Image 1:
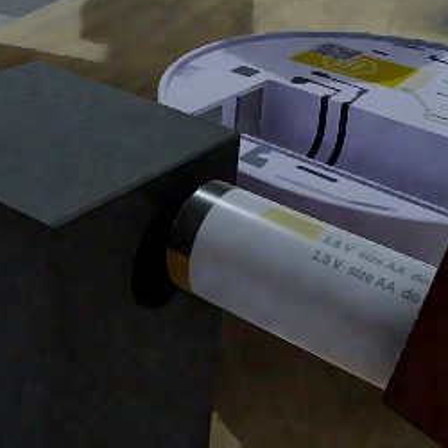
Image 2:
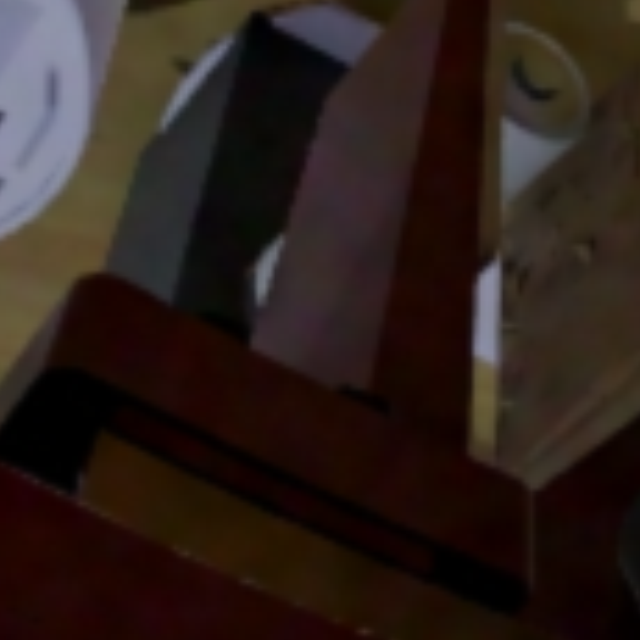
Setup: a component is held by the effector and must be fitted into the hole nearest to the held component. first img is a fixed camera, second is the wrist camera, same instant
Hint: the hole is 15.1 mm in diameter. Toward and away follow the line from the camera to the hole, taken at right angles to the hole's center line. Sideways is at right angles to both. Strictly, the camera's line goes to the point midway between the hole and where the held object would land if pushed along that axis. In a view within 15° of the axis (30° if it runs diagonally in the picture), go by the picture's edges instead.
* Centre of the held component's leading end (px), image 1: (197, 231)
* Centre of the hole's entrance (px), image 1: (169, 253)
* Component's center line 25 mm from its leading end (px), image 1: (379, 313)
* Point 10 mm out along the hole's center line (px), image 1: (233, 283)
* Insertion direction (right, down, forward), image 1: [-0.81, -0.22, 0.55]
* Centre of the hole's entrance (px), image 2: (299, 299)
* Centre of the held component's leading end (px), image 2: (294, 309)
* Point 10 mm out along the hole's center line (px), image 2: (340, 262)
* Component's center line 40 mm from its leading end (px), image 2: (484, 126)
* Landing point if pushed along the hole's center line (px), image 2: (283, 319)
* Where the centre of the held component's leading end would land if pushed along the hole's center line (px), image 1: (178, 223)
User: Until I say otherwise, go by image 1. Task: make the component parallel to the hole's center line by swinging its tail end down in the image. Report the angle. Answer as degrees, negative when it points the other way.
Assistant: -1
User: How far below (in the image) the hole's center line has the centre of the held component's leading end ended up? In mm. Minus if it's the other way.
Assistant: -3.9
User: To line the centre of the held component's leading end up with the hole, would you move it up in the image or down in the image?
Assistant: Down
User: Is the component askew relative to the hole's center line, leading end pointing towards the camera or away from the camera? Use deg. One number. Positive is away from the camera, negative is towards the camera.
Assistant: -1
